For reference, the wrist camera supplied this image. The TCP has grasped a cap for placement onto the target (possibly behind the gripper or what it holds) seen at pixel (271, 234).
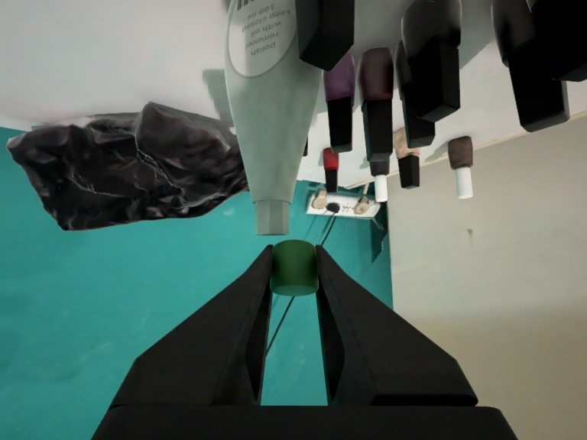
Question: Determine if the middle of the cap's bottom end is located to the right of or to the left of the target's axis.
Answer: Right

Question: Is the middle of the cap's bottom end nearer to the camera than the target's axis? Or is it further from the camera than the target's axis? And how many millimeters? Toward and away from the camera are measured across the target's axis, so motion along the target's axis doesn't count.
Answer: Unclear from this view: probably between 6 mm nearer and 24 mm further. I'd look again from closer, or from another side.

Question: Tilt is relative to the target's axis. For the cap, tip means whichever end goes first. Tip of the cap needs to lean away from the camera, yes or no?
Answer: No
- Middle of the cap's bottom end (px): (294, 248)
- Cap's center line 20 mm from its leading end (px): (294, 287)
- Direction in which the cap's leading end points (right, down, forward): [0.00, -0.84, 0.54]
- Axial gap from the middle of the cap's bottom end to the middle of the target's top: 7 mm
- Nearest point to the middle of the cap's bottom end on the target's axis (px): (271, 248)
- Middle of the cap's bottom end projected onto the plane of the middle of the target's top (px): (293, 234)
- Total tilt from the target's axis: 26 degrees
